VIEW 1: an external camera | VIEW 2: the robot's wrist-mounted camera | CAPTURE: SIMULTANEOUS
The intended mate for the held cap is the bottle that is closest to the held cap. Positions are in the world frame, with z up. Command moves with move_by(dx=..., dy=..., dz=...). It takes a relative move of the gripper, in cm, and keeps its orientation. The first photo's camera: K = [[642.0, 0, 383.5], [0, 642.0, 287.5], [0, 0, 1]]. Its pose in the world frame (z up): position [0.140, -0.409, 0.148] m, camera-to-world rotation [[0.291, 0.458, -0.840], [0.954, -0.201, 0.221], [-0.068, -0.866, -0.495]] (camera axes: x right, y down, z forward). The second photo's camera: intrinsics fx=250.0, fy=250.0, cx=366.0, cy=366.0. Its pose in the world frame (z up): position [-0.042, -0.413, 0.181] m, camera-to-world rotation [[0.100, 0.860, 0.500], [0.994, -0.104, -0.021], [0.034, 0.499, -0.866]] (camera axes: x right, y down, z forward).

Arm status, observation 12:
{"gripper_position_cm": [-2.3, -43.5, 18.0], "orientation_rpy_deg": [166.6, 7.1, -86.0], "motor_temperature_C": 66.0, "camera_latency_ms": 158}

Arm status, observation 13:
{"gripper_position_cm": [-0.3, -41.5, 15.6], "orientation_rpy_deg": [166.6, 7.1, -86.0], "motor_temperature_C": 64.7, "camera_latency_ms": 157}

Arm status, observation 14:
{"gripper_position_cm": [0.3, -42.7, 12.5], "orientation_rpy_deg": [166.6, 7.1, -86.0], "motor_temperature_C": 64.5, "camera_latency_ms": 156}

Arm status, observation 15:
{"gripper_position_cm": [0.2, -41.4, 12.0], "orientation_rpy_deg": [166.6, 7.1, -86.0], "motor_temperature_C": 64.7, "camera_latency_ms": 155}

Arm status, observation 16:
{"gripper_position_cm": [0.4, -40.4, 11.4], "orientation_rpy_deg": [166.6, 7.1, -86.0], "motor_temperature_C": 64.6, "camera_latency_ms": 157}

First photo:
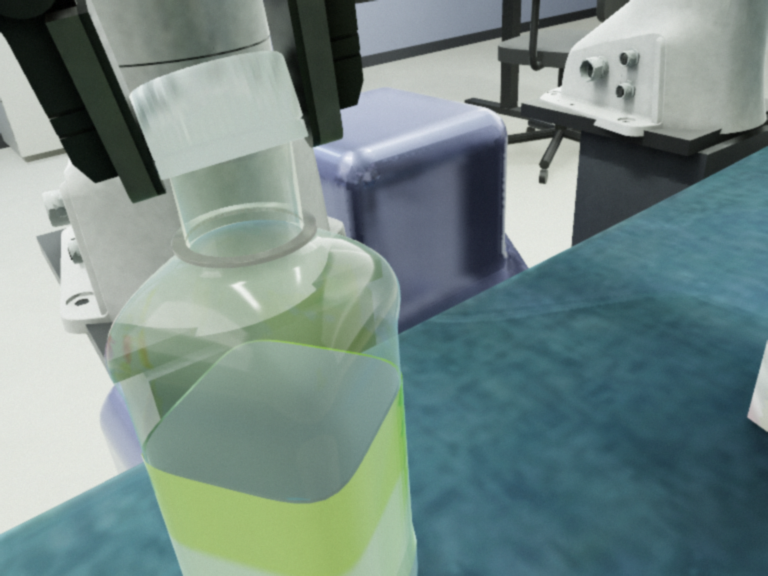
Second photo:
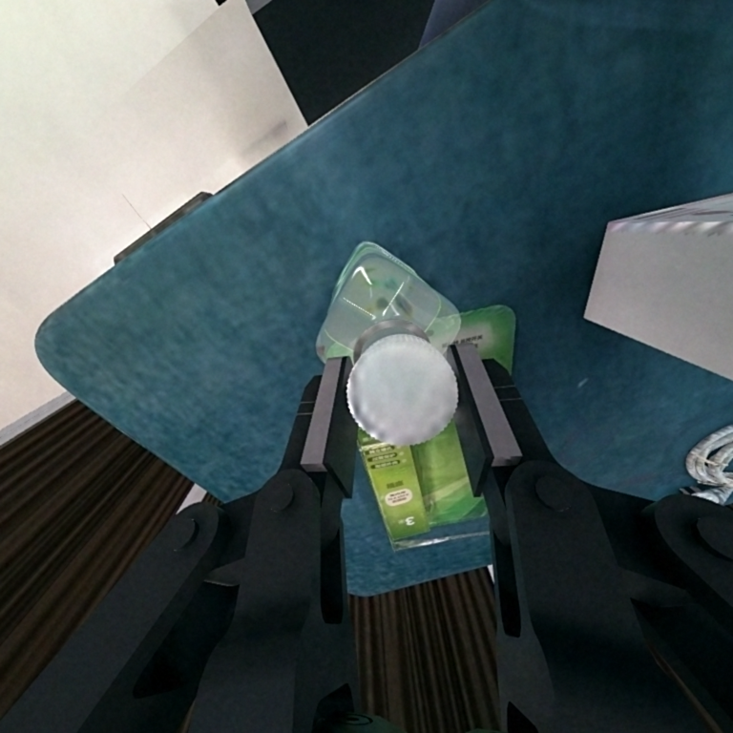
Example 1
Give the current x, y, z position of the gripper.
[0.4, -40.4, 11.4]
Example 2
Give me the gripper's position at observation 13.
[-0.3, -41.5, 15.6]
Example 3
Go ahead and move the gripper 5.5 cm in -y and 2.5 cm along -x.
move_by(dx=-2.5, dy=-5.5, dz=0.0)
